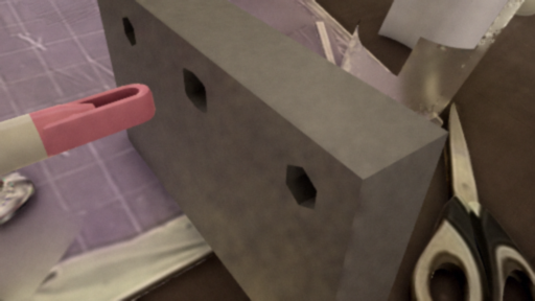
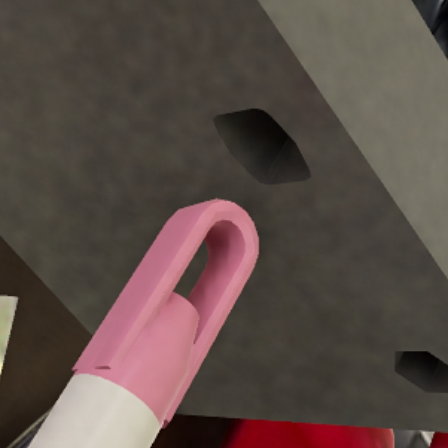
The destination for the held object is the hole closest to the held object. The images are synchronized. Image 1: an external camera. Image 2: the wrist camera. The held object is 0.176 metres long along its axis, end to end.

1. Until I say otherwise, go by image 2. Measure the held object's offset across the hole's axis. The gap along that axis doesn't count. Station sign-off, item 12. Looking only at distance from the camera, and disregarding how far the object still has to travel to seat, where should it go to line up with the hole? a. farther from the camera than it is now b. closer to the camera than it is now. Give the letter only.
a

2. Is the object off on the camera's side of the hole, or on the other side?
the camera's side

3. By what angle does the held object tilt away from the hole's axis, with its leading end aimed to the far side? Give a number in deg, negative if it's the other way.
0
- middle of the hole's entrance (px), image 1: (194, 90)
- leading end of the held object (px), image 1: (151, 97)
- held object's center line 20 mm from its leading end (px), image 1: (86, 119)
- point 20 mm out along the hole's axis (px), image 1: (136, 110)
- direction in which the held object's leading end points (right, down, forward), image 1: [0.80, -0.37, 0.47]
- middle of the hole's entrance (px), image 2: (261, 147)
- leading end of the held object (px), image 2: (228, 213)
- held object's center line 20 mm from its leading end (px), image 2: (162, 324)
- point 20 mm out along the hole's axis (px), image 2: (202, 247)
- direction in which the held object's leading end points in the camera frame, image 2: [0.45, -0.71, 0.54]
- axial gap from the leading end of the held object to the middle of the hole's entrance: 14 mm
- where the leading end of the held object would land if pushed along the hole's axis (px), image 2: (270, 143)
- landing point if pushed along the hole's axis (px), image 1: (193, 84)
